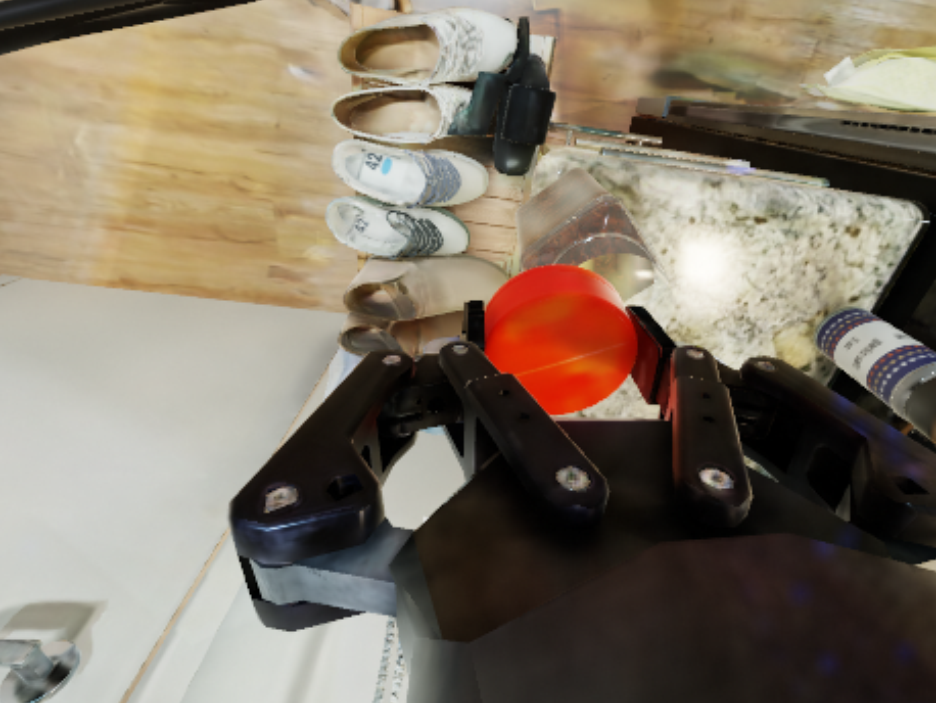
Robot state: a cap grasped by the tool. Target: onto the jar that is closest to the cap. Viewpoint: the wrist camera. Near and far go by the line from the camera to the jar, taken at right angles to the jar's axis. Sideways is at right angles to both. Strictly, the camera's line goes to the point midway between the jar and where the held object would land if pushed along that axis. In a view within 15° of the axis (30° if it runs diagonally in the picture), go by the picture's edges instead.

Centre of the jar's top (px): (611, 310)
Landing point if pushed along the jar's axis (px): (550, 316)
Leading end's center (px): (552, 326)
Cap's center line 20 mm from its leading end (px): (560, 358)
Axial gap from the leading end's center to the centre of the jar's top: 8.8 mm
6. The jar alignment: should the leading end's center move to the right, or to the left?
Right
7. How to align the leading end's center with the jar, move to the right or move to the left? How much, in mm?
Right, 24.2 mm
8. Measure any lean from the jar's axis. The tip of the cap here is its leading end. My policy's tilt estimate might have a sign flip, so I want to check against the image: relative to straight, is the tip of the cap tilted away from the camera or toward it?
The tip is tilted toward the camera.
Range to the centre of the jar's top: 18.1 cm
